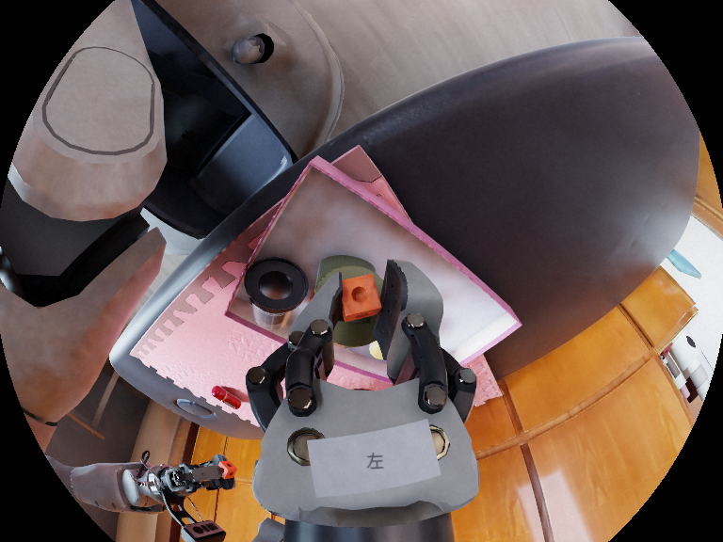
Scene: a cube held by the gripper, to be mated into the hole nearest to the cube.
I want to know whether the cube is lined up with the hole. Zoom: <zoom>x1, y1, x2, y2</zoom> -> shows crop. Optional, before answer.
<zoom>300, 250, 400, 350</zoom>
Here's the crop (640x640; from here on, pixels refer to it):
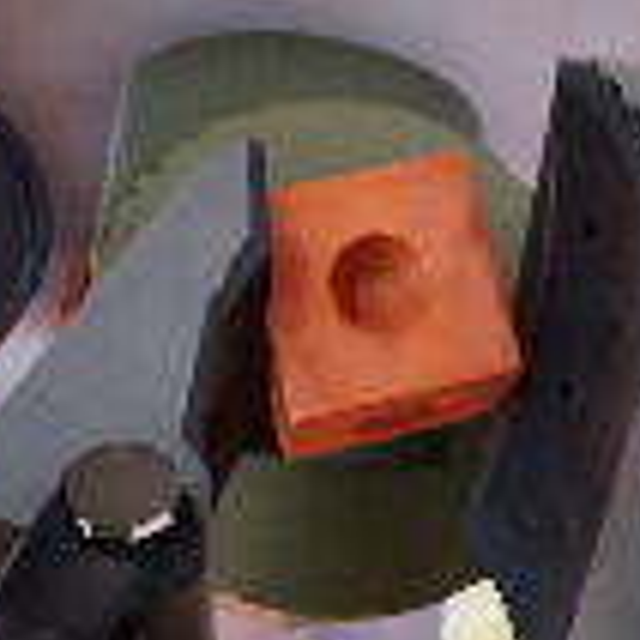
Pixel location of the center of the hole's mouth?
(344, 351)
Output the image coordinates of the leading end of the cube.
(361, 337)
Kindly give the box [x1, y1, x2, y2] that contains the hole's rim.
[226, 232, 457, 469]
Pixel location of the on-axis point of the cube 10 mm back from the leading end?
(371, 311)
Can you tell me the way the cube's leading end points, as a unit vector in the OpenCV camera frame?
[-0.10, 0.35, 0.93]
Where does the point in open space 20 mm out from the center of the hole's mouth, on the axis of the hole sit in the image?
(381, 312)
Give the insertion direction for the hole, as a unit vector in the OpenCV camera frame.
[-0.20, 0.31, 0.93]
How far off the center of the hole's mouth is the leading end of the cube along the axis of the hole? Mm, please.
Can't tell exactly from nearly end-on: roughly 6 to 24 mm. A look from the side would settle it.
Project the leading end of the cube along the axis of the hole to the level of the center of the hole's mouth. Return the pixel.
(330, 370)
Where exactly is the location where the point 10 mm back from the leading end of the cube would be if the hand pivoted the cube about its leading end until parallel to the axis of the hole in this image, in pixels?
(382, 316)
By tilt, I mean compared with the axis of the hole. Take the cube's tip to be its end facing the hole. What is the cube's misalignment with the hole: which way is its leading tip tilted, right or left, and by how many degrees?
Right, 6 degrees
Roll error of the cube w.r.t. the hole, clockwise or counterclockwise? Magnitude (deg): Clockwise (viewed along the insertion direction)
17 degrees counterclockwise
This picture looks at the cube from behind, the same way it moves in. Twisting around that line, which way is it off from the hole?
Counterclockwise.
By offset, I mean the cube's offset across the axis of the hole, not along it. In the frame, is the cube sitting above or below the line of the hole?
Below
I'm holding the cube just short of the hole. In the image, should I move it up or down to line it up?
up
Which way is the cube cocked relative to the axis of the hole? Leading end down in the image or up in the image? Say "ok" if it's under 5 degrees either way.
ok
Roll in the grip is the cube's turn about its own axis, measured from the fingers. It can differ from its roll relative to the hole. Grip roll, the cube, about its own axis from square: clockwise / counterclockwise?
Counterclockwise
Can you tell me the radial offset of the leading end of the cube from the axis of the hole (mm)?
2.7
